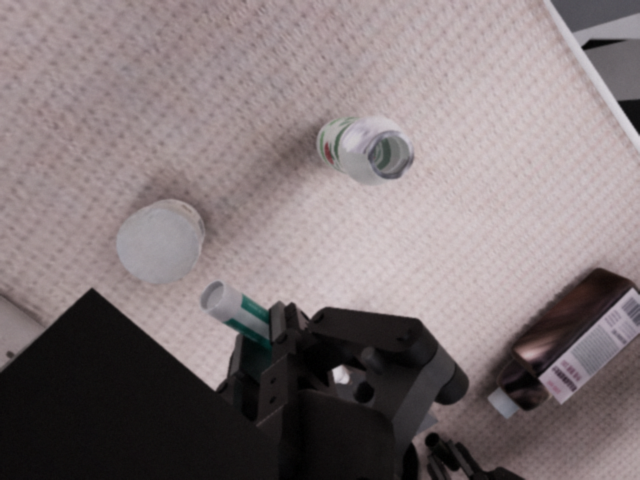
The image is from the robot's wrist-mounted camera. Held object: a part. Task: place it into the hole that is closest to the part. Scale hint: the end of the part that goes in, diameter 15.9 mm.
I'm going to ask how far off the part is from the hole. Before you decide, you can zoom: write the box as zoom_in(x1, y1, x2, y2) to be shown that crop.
zoom_in(310, 330, 410, 430)
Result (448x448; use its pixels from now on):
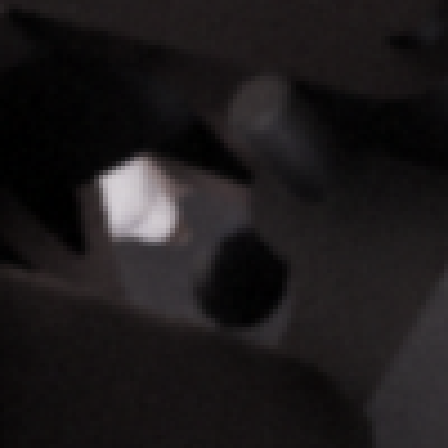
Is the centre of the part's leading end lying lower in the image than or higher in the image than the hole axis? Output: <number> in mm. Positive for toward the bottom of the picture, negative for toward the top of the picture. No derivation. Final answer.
0.4
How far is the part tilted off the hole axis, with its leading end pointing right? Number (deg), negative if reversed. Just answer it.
3
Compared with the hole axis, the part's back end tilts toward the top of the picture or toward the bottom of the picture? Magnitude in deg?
1° up
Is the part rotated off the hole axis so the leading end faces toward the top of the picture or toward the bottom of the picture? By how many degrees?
1° down
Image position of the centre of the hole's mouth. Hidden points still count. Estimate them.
(239, 273)
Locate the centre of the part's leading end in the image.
(183, 235)
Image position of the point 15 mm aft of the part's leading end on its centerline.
(132, 203)
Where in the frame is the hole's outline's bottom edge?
(243, 329)
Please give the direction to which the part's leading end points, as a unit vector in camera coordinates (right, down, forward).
[0.53, 0.54, 0.65]
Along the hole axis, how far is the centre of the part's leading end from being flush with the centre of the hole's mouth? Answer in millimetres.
21.2 mm
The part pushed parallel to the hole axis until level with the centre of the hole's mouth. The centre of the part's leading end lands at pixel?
(243, 275)
